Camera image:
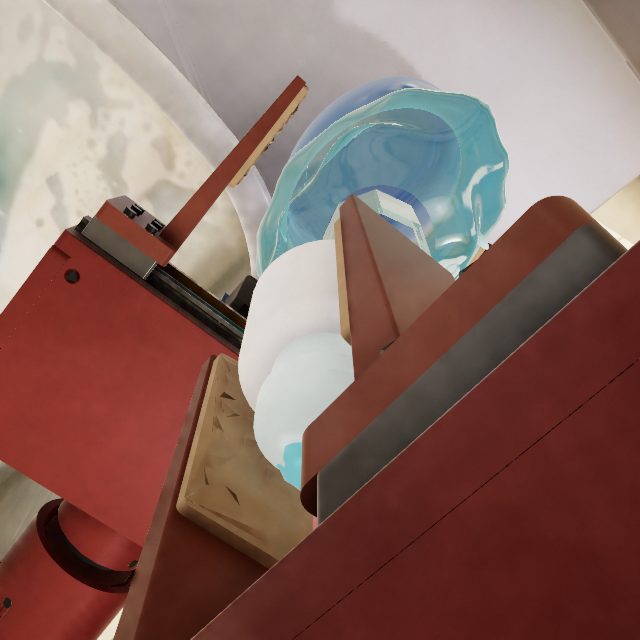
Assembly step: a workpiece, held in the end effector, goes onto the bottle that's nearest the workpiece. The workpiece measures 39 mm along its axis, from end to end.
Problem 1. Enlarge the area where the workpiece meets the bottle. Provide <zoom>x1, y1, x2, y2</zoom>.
<zoom>140, 100, 500, 460</zoom>
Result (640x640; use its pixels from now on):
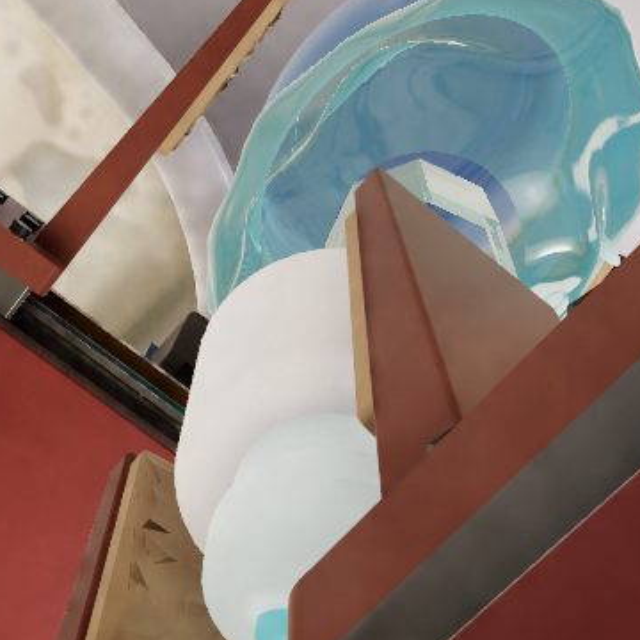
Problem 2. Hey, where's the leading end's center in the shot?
(340, 384)
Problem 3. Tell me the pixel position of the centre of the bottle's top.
(422, 289)
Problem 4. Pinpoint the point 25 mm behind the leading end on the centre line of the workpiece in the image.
(340, 514)
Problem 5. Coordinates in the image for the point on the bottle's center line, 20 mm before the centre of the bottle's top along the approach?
(433, 342)
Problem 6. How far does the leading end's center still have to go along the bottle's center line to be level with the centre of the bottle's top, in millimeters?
28 mm
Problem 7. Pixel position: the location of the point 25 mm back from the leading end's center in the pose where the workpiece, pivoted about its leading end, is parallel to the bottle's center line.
(339, 491)
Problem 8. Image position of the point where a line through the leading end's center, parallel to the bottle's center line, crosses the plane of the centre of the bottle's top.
(341, 302)
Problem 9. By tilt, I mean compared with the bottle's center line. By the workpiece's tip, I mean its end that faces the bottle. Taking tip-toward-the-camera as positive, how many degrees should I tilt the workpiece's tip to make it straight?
-5 degrees
